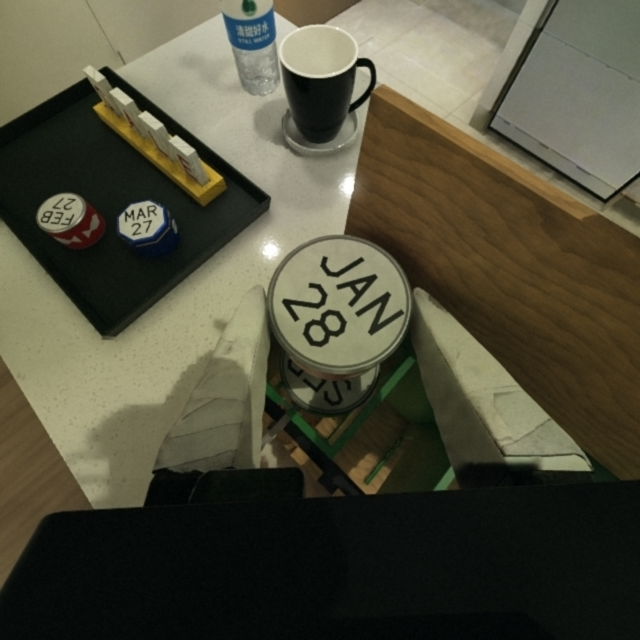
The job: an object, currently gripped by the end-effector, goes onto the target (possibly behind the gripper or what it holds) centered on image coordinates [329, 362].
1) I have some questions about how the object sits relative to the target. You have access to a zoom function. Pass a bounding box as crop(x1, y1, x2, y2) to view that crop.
crop(160, 190, 430, 460)
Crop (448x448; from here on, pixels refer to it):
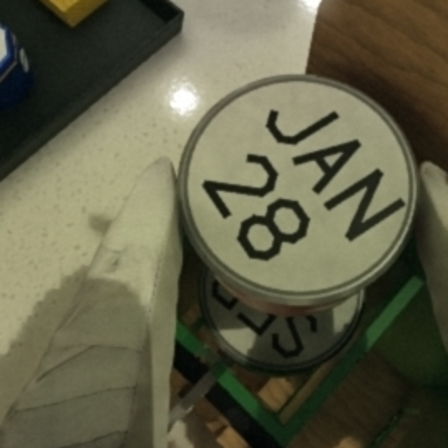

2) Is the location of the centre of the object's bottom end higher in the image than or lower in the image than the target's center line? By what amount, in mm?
higher, 14.2 mm

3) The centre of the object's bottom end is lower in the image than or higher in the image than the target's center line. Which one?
higher

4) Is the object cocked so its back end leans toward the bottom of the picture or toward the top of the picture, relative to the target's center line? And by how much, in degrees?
down, 4 degrees

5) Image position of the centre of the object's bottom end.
[292, 221]

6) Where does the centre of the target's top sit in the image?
[280, 285]

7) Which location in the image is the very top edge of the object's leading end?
[290, 134]

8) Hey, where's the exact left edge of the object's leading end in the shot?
[198, 221]

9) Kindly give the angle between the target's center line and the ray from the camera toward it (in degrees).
12 degrees

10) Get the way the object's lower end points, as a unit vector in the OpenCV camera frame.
[0.01, 0.26, 0.97]

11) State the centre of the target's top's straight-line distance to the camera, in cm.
16.5 cm

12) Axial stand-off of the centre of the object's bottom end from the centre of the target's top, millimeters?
Unclear from nearly end-on: probably 18 to 36 mm. A look from the side would help.

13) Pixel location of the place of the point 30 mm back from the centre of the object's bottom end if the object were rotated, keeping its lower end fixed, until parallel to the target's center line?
[297, 180]

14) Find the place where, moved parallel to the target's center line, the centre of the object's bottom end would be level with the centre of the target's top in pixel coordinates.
[289, 242]
